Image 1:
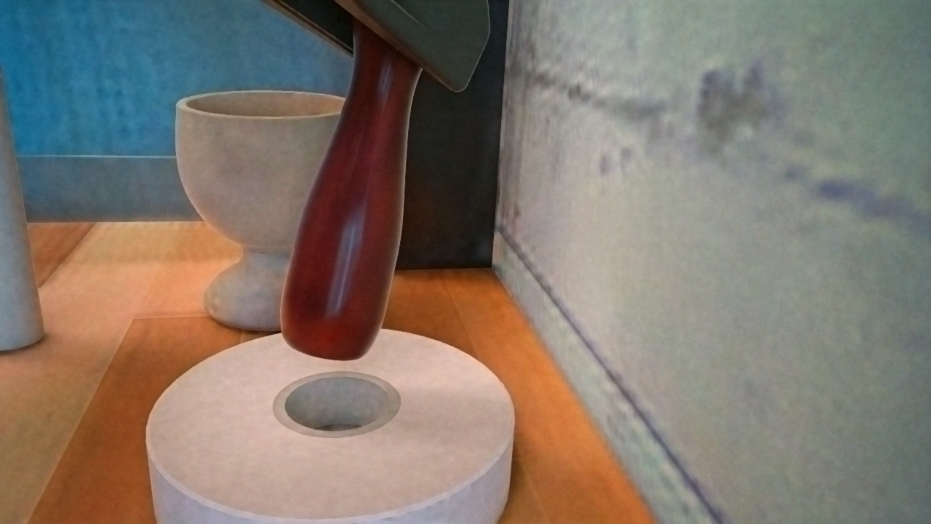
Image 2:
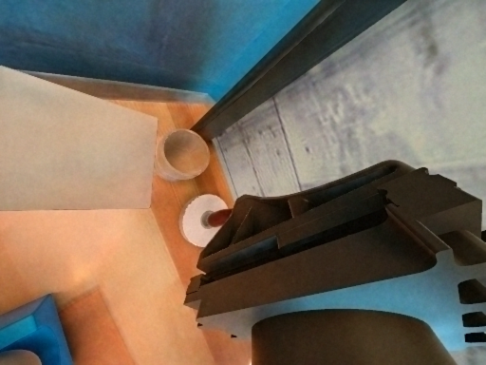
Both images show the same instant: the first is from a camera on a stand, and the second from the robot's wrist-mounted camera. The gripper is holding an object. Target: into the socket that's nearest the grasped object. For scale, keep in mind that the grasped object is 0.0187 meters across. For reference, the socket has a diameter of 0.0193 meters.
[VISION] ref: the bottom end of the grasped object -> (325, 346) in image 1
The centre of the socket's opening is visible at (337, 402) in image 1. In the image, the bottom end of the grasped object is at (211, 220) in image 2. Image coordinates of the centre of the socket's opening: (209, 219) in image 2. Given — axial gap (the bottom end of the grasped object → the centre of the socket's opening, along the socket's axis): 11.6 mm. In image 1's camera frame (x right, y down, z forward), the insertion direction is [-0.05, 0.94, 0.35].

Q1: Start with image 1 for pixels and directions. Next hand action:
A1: Swing the object's back end 13° left and 9° toward the camera, pivoting on its leading end. Shift the object 2 mm right. Then slide it straight in.
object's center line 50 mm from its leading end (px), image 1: (385, 72)
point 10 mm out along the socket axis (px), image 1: (336, 354)
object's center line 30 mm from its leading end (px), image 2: (227, 215)
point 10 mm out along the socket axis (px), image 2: (212, 220)
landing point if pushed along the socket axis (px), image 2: (207, 220)
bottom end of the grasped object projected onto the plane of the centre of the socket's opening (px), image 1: (326, 401)
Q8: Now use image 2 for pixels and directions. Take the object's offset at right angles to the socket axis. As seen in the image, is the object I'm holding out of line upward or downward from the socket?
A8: downward
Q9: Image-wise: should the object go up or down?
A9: Up
